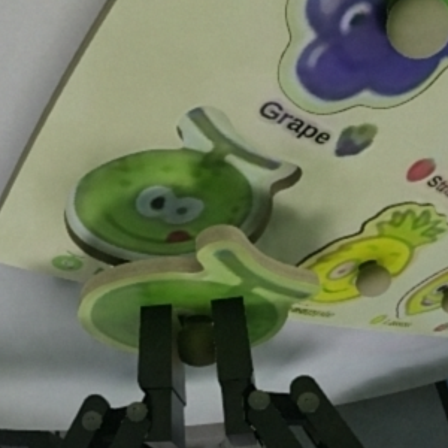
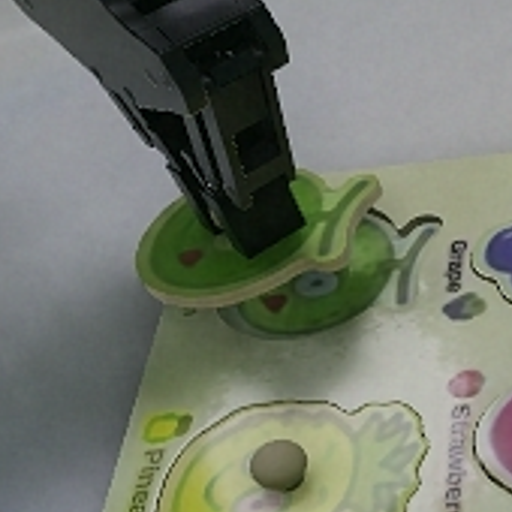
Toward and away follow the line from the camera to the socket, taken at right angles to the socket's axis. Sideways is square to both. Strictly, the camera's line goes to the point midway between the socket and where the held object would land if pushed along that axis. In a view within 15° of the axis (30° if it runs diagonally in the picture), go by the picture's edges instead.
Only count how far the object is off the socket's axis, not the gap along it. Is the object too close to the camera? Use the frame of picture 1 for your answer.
No.
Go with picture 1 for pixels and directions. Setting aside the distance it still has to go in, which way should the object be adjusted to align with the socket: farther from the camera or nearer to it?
Nearer
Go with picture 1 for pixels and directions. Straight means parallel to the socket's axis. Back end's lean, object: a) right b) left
b
